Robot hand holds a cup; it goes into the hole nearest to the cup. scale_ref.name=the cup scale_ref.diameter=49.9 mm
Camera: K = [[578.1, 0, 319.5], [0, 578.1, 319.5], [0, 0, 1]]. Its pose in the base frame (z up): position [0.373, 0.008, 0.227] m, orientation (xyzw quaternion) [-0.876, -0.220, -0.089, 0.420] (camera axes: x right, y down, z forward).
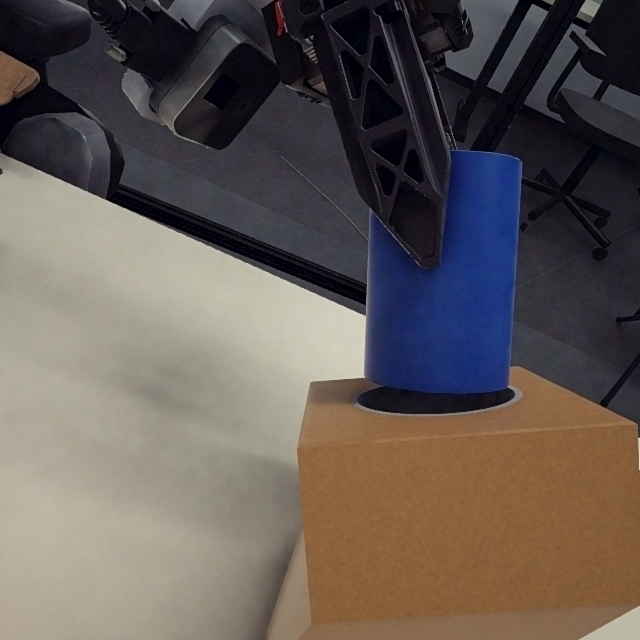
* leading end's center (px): (434,378)
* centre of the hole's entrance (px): (434,395)
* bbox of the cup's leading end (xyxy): [363, 366, 508, 394]
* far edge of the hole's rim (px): (433,380)
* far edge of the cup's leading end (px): (433,367)
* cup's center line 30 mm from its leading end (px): (438,293)
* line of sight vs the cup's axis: 79°
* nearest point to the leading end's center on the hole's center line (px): (433,380)
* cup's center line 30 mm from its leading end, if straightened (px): (429,293)
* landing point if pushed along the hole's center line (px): (435,393)
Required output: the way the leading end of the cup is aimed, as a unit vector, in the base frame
[0.43, -0.48, -0.76]
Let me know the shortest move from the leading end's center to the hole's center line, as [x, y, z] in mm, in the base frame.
[-0.8, -2.8, 1.3]
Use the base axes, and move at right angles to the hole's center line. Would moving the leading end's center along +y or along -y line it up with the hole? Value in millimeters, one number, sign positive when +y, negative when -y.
-2.8
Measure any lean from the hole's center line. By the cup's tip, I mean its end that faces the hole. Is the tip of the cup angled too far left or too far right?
Too far left
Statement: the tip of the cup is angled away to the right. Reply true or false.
false
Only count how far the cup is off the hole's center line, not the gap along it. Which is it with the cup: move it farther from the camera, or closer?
Move it closer to the camera, 3.1 mm.
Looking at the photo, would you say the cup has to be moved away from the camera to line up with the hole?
No
